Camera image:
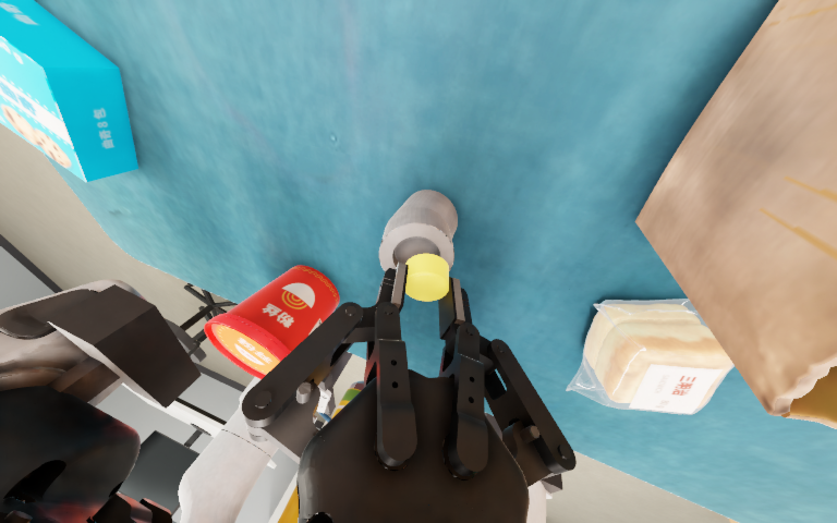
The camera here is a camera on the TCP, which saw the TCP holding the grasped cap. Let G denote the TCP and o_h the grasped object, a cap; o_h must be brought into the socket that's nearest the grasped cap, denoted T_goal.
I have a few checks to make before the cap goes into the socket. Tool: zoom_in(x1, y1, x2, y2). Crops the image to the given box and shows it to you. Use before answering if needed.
zoom_in(380, 190, 500, 310)
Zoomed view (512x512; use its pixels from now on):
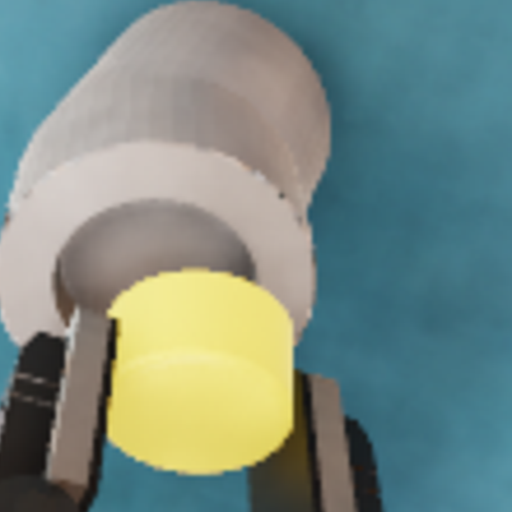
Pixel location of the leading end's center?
(198, 336)
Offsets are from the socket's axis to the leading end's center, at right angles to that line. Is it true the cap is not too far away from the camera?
Yes
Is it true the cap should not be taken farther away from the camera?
No
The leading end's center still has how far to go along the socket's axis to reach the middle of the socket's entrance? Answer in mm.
17.5 mm
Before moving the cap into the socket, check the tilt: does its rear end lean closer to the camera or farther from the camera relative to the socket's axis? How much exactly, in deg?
13 deg farther
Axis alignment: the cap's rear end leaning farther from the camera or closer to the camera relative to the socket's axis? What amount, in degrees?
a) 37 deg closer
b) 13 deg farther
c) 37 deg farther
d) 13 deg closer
b
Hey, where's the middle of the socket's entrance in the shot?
(155, 289)
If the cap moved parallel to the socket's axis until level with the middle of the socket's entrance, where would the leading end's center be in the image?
(197, 280)
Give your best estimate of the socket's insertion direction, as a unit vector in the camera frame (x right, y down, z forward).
[0.01, -0.55, 0.83]
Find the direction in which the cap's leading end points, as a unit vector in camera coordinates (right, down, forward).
[0.07, -0.72, 0.69]
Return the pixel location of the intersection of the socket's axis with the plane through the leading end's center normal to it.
(153, 346)
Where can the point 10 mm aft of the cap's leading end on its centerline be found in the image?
(195, 383)
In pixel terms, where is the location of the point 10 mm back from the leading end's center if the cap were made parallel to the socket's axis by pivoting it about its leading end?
(199, 373)
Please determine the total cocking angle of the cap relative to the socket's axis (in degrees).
13
